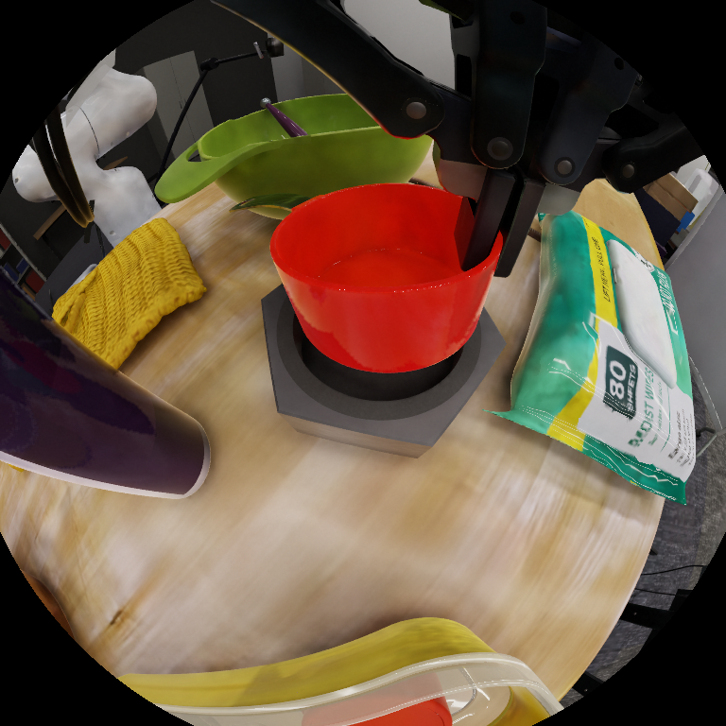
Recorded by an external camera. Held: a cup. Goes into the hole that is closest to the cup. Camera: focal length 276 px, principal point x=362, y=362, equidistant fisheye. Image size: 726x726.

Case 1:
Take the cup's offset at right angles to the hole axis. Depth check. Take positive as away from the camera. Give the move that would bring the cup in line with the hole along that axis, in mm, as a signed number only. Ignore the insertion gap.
+1.6

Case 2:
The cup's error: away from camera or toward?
Toward the camera.

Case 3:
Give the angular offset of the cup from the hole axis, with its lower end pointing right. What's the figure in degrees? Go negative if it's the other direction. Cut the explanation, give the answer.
6

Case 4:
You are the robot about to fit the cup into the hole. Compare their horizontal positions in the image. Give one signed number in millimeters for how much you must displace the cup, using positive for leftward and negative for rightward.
+3.0 mm

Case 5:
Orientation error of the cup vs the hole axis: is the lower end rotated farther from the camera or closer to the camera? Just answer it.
Closer

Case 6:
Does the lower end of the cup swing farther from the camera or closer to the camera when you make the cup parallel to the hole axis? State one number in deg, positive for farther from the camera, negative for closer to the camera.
7

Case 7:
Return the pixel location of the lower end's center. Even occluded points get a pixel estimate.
x=388, y=299

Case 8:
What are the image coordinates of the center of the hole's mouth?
x=380, y=316

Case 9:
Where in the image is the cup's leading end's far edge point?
x=392, y=251

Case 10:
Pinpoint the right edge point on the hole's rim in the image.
x=465, y=325

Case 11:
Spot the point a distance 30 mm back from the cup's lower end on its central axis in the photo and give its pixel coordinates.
x=385, y=232

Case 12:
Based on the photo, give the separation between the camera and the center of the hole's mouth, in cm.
12.2 cm

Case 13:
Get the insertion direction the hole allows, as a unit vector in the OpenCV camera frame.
[0.01, 0.46, 0.89]

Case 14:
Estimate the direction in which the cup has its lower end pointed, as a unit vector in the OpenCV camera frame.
[0.10, 0.57, 0.82]

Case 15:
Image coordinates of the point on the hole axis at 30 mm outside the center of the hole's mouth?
x=383, y=266

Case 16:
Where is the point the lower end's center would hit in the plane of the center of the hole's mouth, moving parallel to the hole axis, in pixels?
x=386, y=320

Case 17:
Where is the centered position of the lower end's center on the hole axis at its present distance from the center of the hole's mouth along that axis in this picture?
x=381, y=295

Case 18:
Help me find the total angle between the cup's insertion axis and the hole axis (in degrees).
9 degrees
